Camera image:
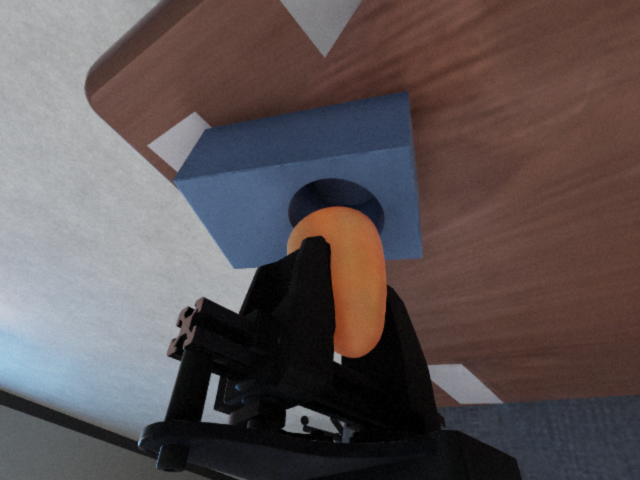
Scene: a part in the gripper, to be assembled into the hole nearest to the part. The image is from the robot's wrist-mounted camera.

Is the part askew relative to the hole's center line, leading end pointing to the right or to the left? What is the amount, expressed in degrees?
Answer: 14 degrees left
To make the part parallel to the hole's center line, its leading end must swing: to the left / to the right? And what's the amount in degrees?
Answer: 14 degrees right
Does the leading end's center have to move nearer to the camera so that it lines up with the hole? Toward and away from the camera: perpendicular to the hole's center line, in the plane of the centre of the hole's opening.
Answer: yes
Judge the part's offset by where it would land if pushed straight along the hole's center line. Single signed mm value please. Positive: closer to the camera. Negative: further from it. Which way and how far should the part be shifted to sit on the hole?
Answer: 5
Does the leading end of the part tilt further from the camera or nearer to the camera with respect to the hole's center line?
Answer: further
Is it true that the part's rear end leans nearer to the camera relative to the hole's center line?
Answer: yes
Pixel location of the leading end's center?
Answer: (333, 243)
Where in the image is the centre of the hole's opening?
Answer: (336, 217)
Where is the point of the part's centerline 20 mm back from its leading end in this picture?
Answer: (341, 282)
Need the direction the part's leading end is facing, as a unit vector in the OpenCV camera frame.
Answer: [-0.12, -0.65, 0.75]
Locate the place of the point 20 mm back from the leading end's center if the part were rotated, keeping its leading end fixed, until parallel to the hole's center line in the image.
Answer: (326, 286)
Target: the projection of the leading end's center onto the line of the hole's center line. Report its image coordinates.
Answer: (333, 235)
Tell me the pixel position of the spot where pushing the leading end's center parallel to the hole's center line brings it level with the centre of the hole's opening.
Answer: (335, 226)
